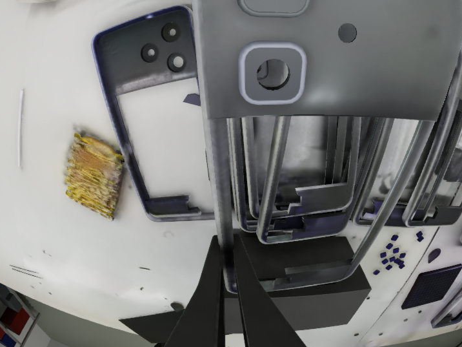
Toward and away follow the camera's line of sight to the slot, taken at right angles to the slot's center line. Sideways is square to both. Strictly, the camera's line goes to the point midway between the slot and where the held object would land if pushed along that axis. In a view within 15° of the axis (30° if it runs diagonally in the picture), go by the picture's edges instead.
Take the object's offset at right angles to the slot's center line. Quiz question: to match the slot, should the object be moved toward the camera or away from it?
Away from it
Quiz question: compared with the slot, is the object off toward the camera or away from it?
Toward it
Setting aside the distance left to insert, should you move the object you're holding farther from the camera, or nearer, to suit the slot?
Farther
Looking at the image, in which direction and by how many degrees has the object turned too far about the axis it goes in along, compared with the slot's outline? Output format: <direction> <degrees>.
counterclockwise 2
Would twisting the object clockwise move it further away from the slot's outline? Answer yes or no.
No
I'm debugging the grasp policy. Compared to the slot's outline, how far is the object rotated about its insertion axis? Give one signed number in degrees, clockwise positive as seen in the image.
-2°
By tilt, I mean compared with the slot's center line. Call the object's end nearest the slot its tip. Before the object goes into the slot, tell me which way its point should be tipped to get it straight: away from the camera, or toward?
Toward
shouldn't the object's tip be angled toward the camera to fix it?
yes
